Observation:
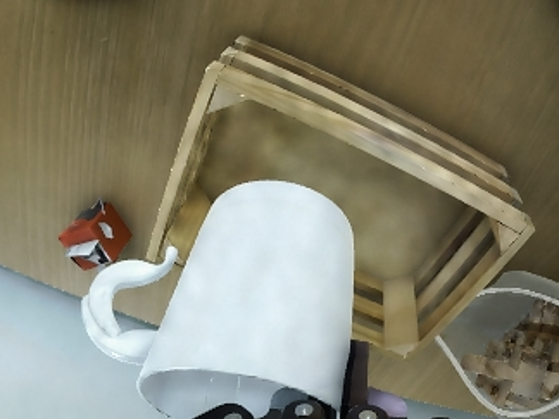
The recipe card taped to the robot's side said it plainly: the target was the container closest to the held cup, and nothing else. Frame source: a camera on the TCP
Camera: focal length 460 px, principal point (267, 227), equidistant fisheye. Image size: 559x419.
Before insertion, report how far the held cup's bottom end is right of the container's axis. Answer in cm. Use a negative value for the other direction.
-2.36

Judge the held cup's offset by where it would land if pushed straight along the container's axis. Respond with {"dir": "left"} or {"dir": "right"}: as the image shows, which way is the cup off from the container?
{"dir": "left"}

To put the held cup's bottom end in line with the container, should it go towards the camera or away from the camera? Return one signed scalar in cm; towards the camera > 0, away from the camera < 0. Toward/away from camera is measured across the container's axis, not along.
-0.76

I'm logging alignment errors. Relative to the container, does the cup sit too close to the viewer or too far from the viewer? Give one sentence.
It sits too close to the viewer.

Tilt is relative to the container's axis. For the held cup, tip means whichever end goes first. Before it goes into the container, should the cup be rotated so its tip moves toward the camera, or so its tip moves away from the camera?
It should be rotated so its tip moves away from the camera.

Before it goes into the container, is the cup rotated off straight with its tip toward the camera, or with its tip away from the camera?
It's rotated with its tip toward the camera.

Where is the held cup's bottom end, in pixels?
(279, 235)

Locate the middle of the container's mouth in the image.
(330, 246)

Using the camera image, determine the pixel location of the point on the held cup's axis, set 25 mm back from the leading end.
(269, 281)

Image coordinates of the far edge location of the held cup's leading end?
(274, 278)

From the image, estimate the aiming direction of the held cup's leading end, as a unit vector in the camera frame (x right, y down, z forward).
[0.17, -0.73, 0.66]

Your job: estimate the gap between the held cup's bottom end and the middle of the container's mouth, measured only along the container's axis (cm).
0.80

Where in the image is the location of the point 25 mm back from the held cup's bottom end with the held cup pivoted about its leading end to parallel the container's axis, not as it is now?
(269, 273)

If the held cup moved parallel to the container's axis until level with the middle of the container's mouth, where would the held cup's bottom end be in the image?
(281, 224)

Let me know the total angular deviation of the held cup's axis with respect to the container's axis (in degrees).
10.7
